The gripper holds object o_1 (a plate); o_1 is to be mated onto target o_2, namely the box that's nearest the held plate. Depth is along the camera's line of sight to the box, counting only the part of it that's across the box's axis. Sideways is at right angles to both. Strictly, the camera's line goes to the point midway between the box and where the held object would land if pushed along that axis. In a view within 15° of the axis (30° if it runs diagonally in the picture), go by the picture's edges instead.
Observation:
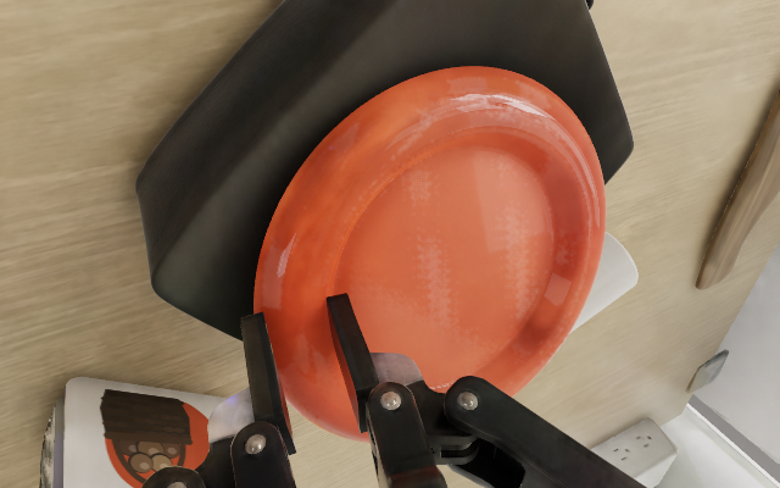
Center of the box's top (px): (438,208)
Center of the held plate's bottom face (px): (451,273)
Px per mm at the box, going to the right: 2.6
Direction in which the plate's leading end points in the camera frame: [-0.45, -0.35, 0.82]
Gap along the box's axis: 17.4 mm
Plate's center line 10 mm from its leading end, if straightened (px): (466,289)
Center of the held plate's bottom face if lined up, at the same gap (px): (463,232)
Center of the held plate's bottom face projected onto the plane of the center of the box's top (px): (427,248)
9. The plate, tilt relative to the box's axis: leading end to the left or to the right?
Left
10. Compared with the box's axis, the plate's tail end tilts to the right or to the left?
Right
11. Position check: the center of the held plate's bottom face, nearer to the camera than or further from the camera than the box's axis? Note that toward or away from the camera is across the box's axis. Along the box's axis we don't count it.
Further
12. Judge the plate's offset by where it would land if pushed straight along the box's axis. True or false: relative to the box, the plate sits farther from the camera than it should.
True
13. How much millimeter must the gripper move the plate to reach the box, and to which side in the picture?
14.0 mm to the right
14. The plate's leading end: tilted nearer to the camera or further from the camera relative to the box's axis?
Further
